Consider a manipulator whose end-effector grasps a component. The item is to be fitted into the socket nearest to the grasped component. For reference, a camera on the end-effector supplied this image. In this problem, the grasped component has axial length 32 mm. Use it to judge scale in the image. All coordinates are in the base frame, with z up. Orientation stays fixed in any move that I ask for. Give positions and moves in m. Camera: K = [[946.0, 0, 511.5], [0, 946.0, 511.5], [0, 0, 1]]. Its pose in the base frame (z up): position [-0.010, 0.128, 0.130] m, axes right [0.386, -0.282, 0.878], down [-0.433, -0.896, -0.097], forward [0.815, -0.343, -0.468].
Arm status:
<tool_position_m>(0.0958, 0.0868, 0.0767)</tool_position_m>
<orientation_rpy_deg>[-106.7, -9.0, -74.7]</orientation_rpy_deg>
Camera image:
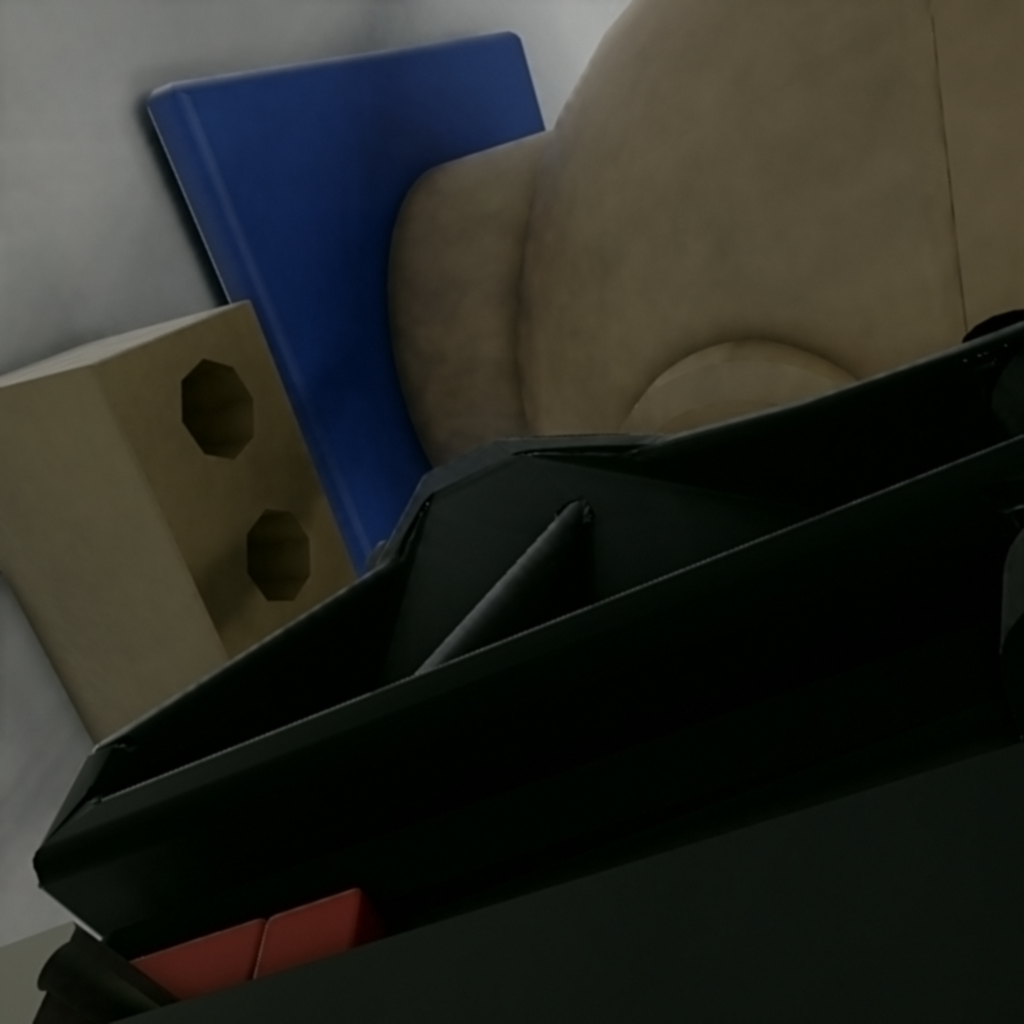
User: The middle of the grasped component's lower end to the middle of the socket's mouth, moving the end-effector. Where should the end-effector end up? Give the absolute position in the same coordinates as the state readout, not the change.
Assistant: (0.0924, 0.0916, 0.0648)

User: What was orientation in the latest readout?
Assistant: [-106.7, -9.0, -74.7]

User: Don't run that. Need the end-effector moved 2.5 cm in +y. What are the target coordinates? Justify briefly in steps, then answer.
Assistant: Now at (0.0958, 0.0868, 0.0767)
Move by (0.0000, 0.0250, 0.0000)
x: 0.0958 + 0.0000 = 0.0958
y: 0.0868 + 0.0250 = 0.1118
z: 0.0767 + 0.0000 = 0.0767
Final answer: (0.0958, 0.1118, 0.0767)
